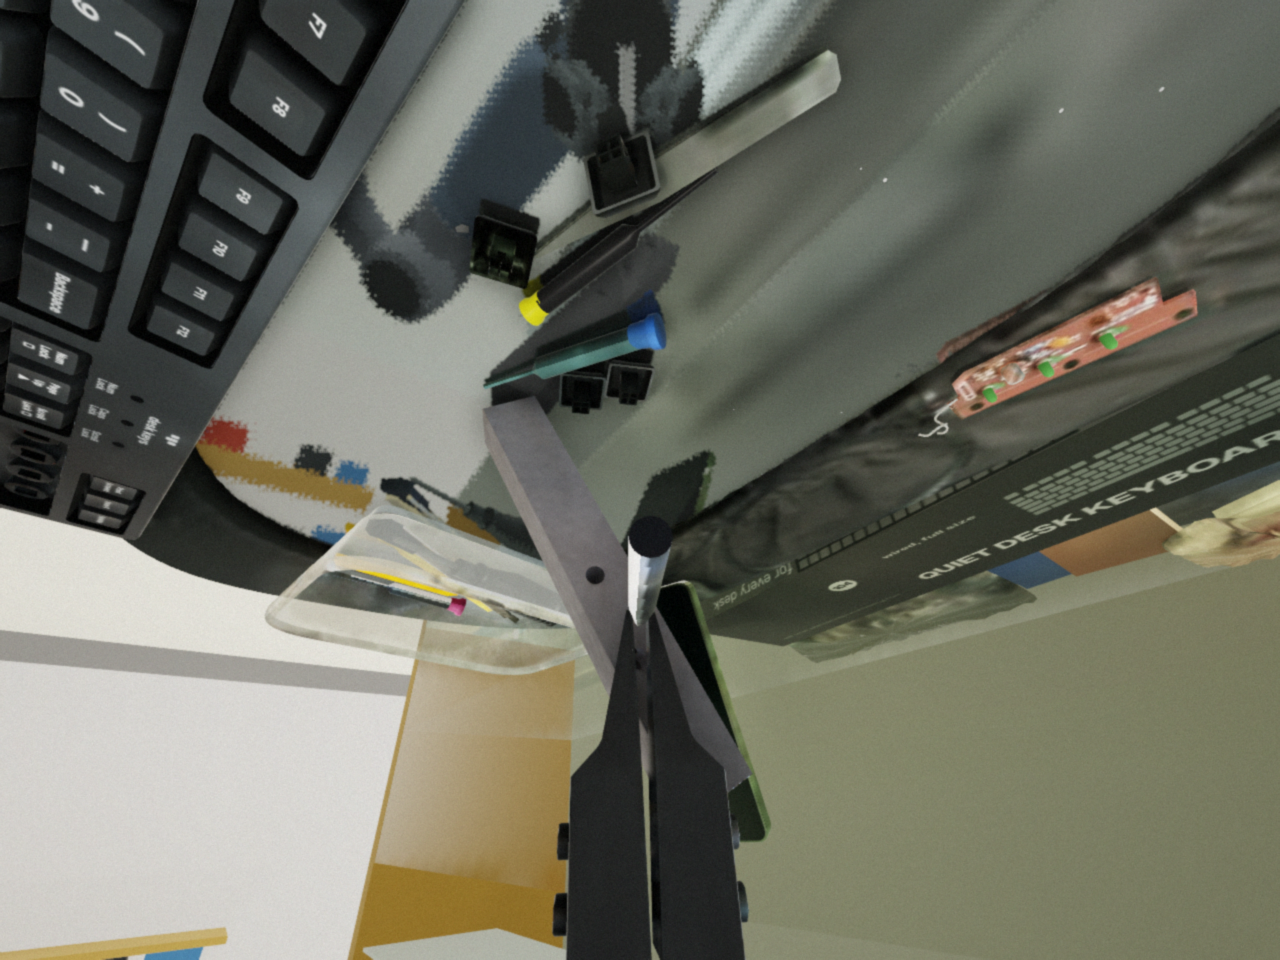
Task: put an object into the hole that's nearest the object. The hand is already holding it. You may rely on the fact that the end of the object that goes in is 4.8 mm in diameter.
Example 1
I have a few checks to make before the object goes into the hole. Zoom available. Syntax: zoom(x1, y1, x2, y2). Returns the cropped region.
zoom(550, 510, 710, 670)
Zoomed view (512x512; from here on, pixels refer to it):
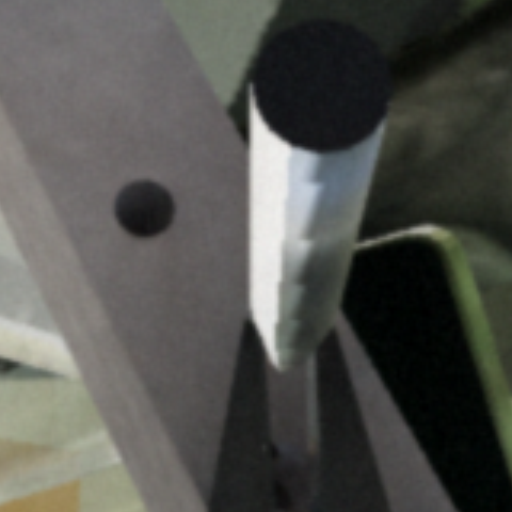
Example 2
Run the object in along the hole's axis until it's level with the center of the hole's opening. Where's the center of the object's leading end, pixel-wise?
(232, 444)
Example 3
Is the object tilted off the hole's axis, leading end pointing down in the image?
no
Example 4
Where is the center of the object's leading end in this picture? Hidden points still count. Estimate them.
(289, 352)
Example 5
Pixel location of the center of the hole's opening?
(287, 476)
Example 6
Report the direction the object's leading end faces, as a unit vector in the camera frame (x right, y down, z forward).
[-0.02, 0.44, 0.90]
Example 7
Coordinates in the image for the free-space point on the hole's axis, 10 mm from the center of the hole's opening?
(311, 444)
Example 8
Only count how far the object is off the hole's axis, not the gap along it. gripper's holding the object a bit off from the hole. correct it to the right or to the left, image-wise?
to the right
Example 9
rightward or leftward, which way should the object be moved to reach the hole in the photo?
rightward
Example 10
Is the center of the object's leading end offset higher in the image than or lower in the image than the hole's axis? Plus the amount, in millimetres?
2.5 mm higher
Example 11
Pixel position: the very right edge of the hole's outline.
(320, 478)
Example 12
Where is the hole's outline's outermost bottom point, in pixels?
(287, 511)
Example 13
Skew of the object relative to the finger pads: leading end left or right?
right
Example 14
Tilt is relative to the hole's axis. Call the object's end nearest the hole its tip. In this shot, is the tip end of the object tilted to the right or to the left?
It's tilted to the right.
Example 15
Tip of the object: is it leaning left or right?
Right.
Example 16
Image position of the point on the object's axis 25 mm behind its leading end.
(297, 282)
